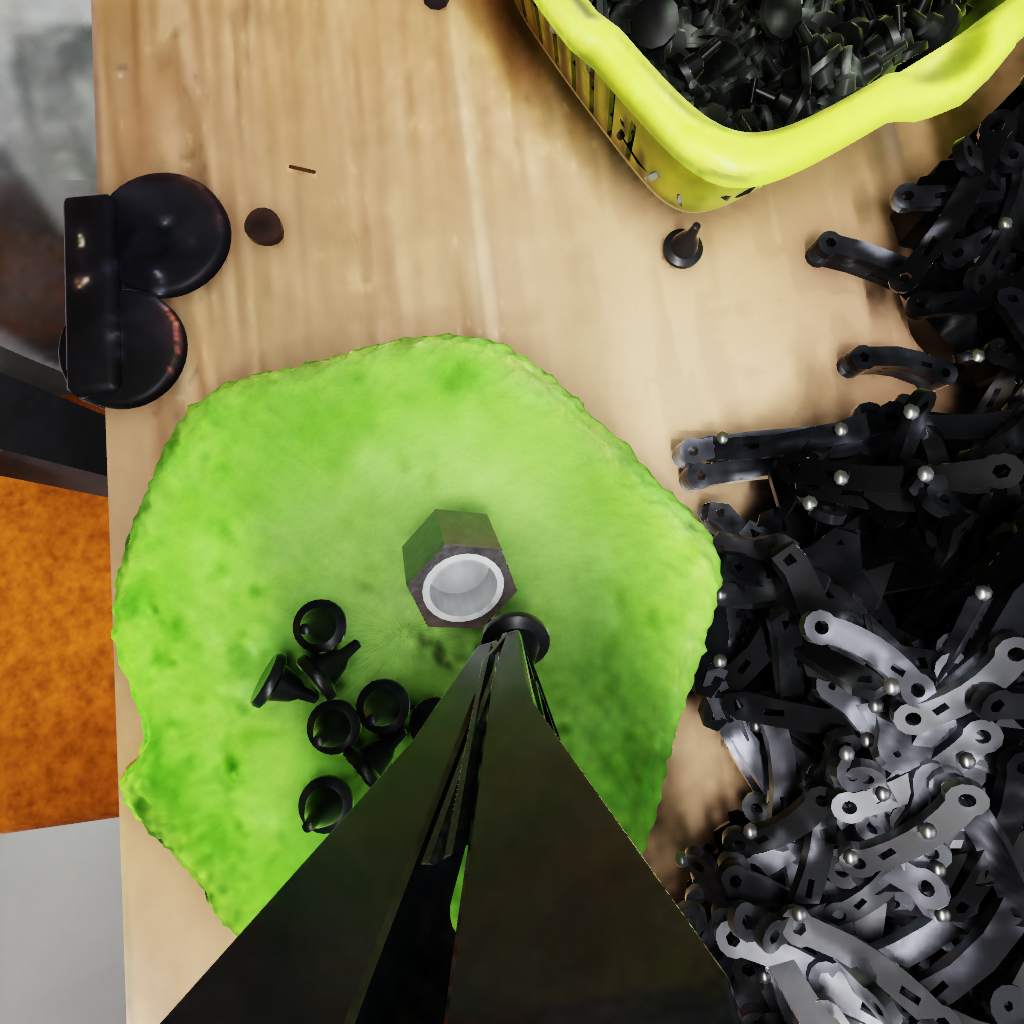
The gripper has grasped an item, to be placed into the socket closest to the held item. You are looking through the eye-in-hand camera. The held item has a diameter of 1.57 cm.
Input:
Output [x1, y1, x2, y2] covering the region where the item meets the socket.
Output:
[400, 480, 610, 690]
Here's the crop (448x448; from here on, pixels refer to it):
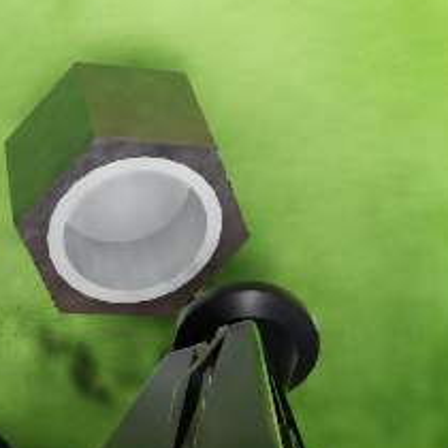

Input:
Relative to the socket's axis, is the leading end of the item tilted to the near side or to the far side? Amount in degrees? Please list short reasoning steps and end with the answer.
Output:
Leading end at (245, 332)
10 mm back along its center line: (250, 397)
If it were straight, that would be at (268, 396)
The difference has a component of 3.1 px to the near side
At about 7.12 px/mm, that's 3.1 / 7.12 = 0.4 mm
Its back end leans asin(0.4 / 10) = 2° that way, so its leading end points to the far side
So: 2 deg to the far side

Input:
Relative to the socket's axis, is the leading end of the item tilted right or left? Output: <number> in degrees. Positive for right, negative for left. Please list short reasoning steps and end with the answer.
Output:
Leading end at (245, 332)
10 mm back along its center line: (250, 397)
If it were straight, that would be at (268, 396)
The difference has a component of 17.8 px left
At about 9.83 px/mm, that's 17.8 / 9.83 = 1.8 mm
Its back end leans asin(1.8 / 10) = 10° that way, so its leading end points right
So: +10

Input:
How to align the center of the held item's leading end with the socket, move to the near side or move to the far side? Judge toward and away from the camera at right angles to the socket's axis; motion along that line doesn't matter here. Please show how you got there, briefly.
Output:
Leading end at (245, 332), socket at (136, 232)
Gap along the axis ≈ 17.2 mm
Pushed straight in, it lands at (212, 240)
Its miss has a component of 32.0 px to the far side
Scale that way ≈ 6.65 px/mm
Offset = 32.0 / 6.65 = 4.8 mm
So: Near side

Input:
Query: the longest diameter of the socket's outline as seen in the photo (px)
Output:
147

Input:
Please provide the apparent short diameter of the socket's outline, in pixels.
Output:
118

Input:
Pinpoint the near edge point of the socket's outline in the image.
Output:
(116, 174)

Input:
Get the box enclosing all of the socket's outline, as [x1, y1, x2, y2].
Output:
[62, 170, 207, 291]

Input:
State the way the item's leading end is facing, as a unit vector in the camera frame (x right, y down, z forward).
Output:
[-0.05, -0.47, 0.88]

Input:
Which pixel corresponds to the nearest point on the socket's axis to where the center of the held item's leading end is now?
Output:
(161, 325)

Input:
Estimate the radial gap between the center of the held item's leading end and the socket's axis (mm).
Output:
9.7
